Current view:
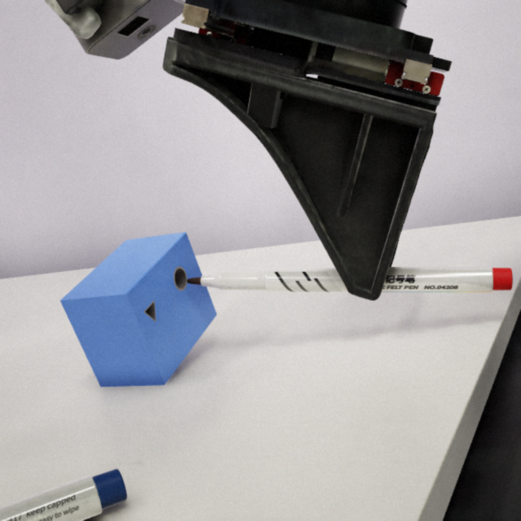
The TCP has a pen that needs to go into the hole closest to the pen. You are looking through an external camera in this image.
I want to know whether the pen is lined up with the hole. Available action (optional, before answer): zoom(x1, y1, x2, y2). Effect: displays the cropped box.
zoom(150, 220, 260, 330)
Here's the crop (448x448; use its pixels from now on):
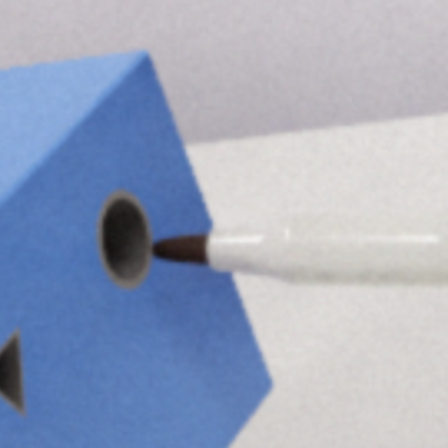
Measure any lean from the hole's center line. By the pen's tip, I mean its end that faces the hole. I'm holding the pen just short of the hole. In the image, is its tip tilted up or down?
Up
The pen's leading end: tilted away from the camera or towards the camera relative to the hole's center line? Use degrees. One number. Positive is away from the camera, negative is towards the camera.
-15
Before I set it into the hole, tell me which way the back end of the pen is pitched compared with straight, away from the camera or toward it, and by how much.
Away from the camera by 15°
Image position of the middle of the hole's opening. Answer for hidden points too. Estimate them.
(125, 239)
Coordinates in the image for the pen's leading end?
(151, 249)
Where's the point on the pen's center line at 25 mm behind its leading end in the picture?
(377, 248)
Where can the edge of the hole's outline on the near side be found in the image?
(102, 242)
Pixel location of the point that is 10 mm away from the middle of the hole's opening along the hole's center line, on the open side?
(204, 231)
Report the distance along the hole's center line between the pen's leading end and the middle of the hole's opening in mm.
3 mm
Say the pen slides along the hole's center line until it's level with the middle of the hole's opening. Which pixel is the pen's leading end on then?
(131, 251)
